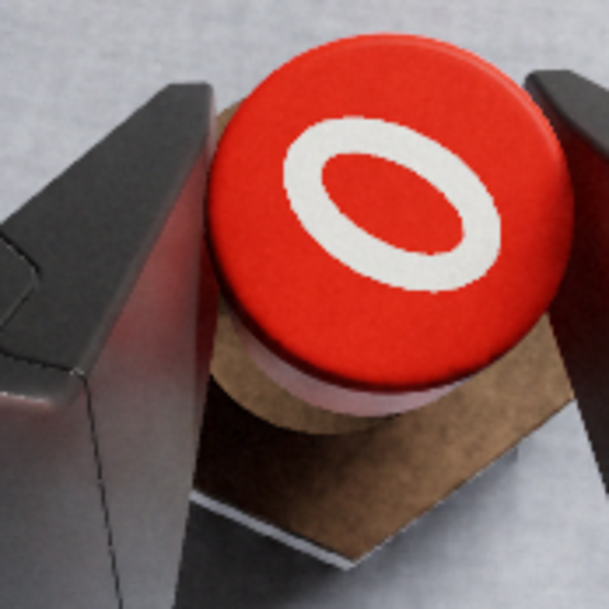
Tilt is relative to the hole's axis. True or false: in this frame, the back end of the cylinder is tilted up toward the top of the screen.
False
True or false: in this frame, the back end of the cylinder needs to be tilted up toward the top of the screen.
True
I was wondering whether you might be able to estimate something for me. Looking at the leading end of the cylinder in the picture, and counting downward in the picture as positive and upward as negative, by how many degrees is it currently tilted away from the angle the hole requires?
-6°
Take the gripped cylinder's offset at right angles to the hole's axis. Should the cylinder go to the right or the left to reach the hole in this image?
The left
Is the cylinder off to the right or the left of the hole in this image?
The right
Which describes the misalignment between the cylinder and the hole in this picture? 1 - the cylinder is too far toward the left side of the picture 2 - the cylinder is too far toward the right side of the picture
2
